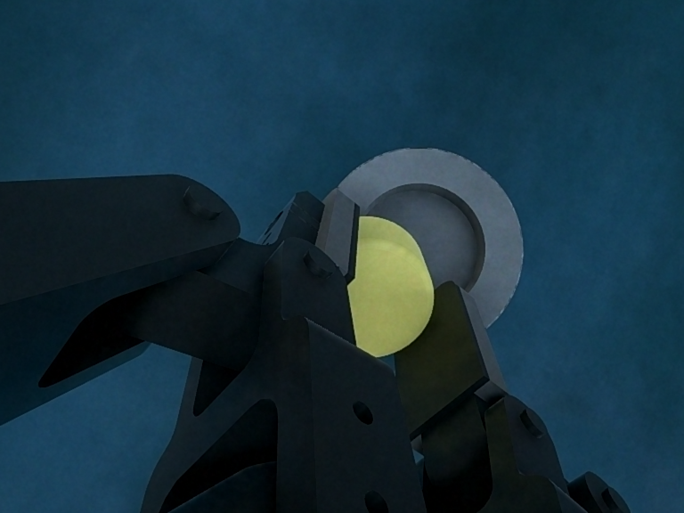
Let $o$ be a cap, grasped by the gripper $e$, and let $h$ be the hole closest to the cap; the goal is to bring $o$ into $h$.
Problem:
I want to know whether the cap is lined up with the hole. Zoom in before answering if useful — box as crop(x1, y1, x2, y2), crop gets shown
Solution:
crop(150, 90, 510, 450)
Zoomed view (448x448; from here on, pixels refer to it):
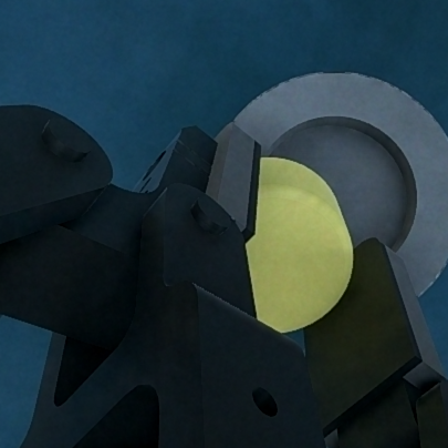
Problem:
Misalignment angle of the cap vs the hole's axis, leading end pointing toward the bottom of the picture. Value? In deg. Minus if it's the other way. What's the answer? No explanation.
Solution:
-26
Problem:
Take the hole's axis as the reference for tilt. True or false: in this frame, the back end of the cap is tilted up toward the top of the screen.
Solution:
False
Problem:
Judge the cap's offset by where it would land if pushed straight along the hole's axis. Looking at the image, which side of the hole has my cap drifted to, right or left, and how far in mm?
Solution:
Left, 15.1 mm
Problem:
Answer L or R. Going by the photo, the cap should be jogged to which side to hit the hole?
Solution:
R
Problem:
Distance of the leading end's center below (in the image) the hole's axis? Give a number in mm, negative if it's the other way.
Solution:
7.6
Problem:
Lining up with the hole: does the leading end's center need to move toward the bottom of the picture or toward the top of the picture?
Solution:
up
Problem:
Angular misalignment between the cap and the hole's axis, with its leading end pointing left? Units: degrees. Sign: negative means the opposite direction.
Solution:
2
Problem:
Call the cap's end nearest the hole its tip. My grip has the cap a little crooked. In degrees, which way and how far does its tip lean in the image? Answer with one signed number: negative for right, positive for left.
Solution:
2°
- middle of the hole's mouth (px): x=334, y=196
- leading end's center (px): x=267, y=228
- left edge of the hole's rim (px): x=252, y=197
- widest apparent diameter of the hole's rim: 165 px
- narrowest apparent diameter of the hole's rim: 162 px
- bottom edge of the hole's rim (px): x=335, y=279
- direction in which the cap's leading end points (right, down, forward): [0.00, -0.37, 0.93]
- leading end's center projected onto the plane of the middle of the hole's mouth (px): x=267, y=230
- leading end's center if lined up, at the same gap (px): x=339, y=191
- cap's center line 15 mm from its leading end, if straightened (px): x=267, y=224
